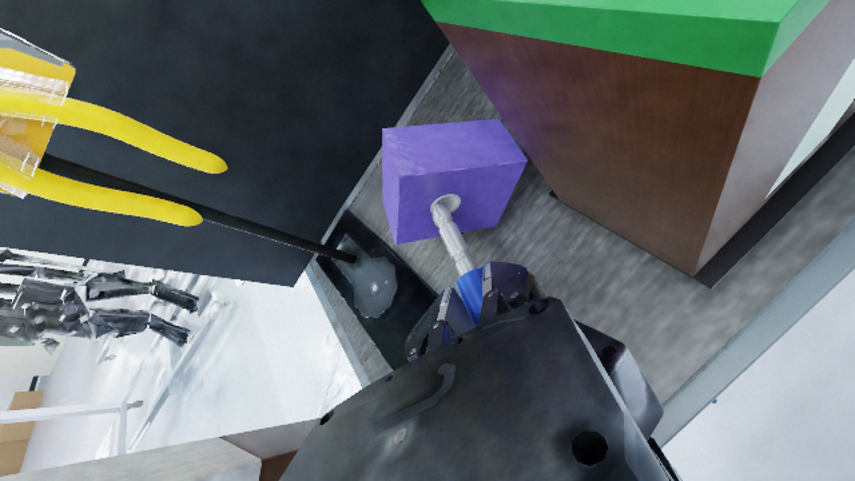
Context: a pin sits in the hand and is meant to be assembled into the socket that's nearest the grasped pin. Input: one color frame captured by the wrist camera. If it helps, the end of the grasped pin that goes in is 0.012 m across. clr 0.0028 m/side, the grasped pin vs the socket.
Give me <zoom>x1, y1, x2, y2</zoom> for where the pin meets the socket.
<zoom>360, 150, 500, 290</zoom>
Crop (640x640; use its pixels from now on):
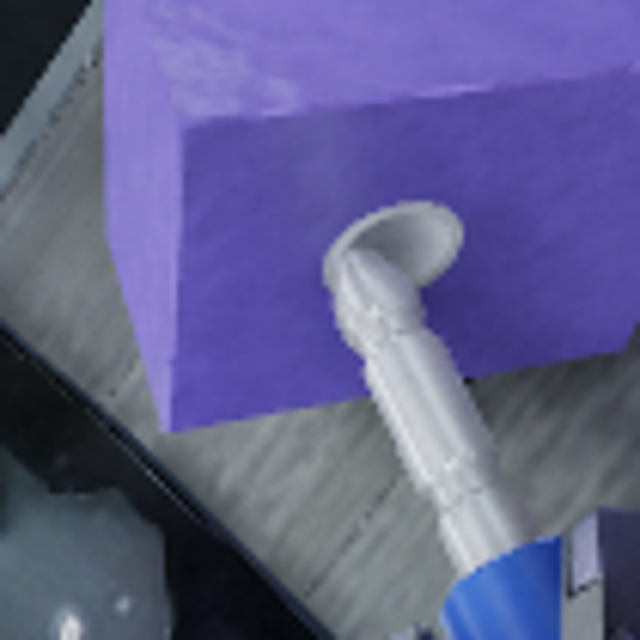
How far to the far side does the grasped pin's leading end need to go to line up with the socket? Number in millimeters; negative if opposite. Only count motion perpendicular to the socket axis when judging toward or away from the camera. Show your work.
Leading end at x=354, y=263, socket at x=393, y=254
Gap along the axis ≈ 0.8 mm
Pushed straight in, it lands at x=352, y=259
Its miss has a component of 12.3 px to the near side
Scale that way ≈ 4.06 px/mm
Offset = 12.3 / 4.06 = 3.0 mm
Final answer: +3.0
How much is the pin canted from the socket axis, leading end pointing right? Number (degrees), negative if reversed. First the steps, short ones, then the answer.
Leading end at x=354, y=263
50 mm back along its center line: x=498, y=551
If it were straight, that would be at x=474, y=552
The difference has a component of 23.0 px right
At about 7.77 px/mm, that's 23.0 / 7.77 = 3.0 mm
Its tail end leans asin(3.0 / 50) = 3° that way, so its leading end points left
Final answer: -3
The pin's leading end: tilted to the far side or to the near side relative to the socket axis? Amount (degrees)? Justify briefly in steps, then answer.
Leading end at x=354, y=263
50 mm back along its center line: x=498, y=551
If it were straight, that would be at x=474, y=552
The difference has a component of 9.8 px to the far side
At about 3.16 px/mm, that's 9.8 / 3.16 = 3.1 mm
Its tail end leans asin(3.1 / 50) = 4° that way, so its leading end points to the near side
Final answer: near side, 4 degrees
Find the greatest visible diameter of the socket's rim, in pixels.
119 px
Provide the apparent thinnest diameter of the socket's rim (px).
71 px
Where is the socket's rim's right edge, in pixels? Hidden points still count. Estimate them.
x=448, y=231
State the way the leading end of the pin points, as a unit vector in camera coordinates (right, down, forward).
[-0.36, -0.80, 0.48]
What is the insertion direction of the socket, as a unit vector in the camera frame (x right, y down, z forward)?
[-0.29, -0.80, 0.53]
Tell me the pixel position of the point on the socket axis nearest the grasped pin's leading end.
x=395, y=259
